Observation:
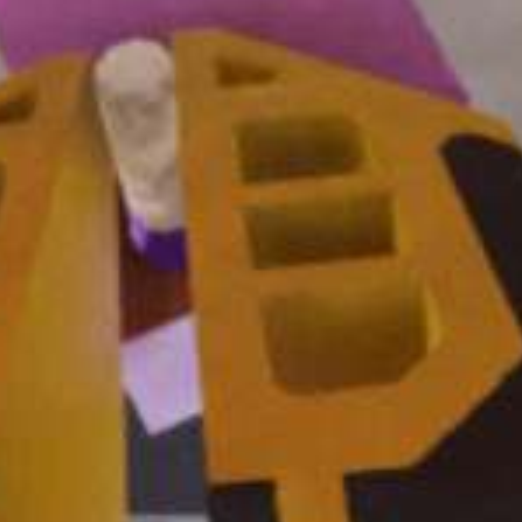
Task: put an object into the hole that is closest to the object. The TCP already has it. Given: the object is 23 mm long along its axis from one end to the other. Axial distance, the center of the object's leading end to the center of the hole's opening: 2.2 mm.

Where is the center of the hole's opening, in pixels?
(185, 212)
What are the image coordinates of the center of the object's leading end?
(166, 203)
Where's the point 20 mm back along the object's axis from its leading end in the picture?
(138, 85)
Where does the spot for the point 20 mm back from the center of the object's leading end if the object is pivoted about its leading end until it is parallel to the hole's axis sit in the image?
(143, 126)
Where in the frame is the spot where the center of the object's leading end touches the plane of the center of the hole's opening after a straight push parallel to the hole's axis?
(168, 211)
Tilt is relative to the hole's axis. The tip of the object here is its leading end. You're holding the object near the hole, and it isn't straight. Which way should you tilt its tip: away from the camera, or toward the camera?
away
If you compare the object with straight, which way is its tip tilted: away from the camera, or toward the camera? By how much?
Toward the camera, 13 degrees
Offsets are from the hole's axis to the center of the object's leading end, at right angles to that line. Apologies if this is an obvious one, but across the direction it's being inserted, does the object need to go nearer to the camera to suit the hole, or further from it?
nearer
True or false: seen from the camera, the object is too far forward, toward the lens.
False
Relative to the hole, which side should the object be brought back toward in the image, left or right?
Right
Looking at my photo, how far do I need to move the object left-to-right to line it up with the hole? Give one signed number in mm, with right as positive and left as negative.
+2 mm
